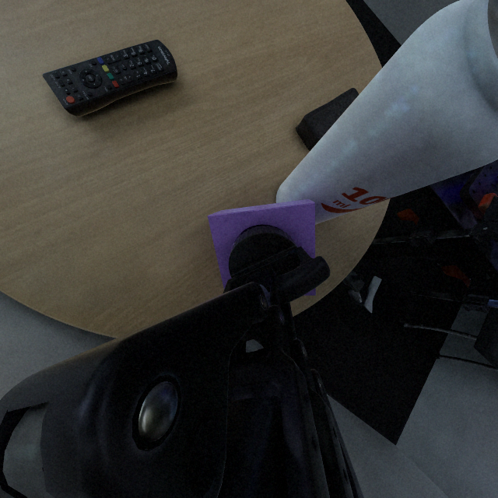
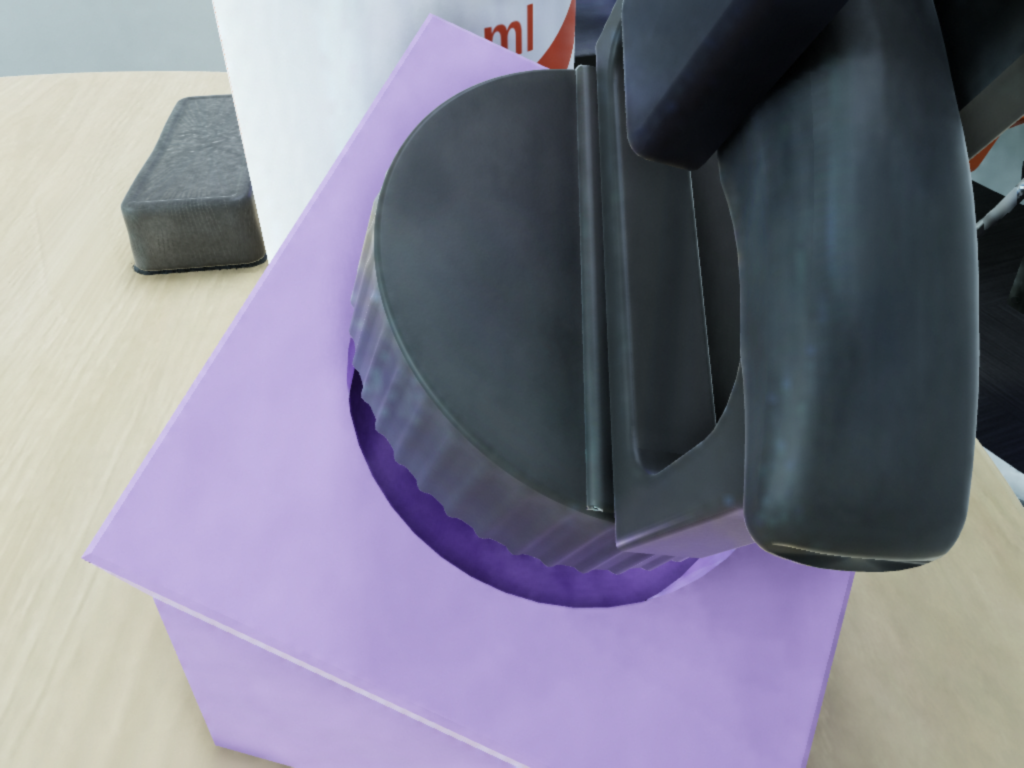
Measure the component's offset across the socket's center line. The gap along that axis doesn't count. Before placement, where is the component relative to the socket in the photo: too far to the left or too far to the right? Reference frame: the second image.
It's too far to the left.

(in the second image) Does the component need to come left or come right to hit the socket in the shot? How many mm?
Right, 1 mm

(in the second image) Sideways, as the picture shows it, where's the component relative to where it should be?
Too far left

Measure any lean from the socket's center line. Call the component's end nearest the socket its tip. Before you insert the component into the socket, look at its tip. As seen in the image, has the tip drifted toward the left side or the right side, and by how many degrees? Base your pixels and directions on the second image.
The left side, 8 degrees

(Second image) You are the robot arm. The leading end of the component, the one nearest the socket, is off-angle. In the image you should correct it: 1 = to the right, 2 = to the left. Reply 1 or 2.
1

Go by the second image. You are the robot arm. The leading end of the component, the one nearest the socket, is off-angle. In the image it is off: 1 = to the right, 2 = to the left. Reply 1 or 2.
2

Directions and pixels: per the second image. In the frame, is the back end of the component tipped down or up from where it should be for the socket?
up

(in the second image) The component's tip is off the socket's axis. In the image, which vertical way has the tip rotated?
Down

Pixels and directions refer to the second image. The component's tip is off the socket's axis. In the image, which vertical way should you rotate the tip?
Up

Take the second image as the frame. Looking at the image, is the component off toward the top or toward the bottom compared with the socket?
It's off toward the top of the image.

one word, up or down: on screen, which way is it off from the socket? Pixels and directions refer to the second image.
up
